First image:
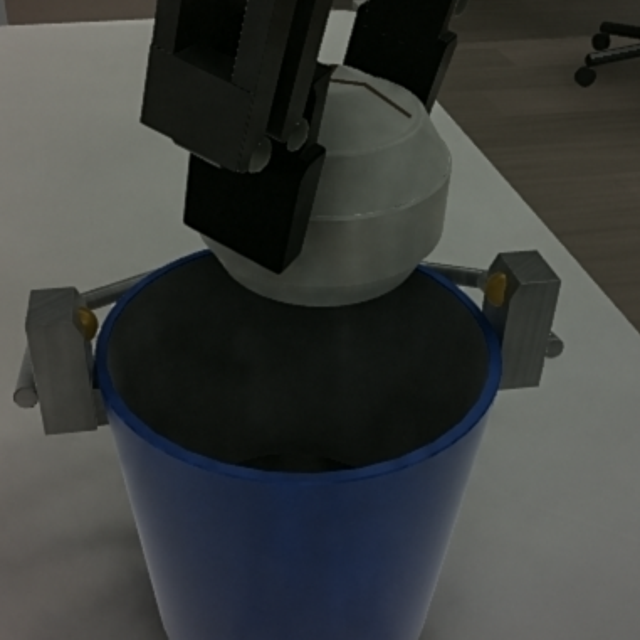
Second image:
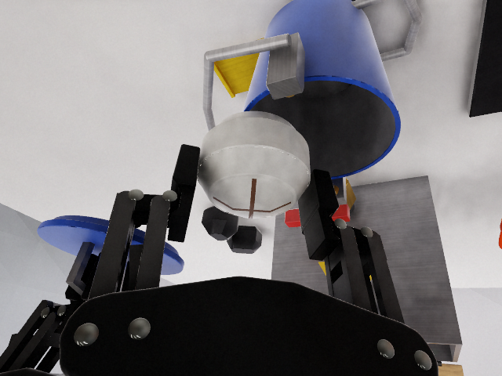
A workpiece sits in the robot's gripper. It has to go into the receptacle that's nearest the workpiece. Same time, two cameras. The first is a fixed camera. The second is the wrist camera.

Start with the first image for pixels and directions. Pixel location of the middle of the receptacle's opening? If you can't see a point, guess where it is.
(296, 335)

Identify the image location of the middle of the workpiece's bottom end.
(317, 250)

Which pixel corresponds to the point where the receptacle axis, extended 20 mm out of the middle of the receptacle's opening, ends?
(299, 229)

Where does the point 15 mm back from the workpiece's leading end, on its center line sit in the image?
(320, 180)

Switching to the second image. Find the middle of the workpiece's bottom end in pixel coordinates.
(255, 140)

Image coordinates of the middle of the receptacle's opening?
(315, 139)

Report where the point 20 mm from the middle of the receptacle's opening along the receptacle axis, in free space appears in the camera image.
(315, 178)

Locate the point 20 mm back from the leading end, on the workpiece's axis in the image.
(253, 179)

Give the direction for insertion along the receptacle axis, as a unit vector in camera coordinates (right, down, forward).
[0.10, -0.86, 0.51]

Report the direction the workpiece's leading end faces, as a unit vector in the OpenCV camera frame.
[0.05, -0.85, 0.52]

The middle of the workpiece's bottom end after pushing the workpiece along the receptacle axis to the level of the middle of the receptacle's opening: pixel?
(255, 137)

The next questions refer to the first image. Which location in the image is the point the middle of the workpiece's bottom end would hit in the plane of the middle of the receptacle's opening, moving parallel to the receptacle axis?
(317, 256)

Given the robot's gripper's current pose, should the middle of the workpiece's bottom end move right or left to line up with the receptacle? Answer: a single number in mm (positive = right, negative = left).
-3

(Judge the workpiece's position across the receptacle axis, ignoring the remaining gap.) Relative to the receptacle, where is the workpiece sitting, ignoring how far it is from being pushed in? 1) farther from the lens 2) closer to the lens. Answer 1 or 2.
1

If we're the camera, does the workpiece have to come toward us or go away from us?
toward us

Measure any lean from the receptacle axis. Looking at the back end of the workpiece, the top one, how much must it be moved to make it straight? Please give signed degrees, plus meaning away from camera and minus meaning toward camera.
+3°
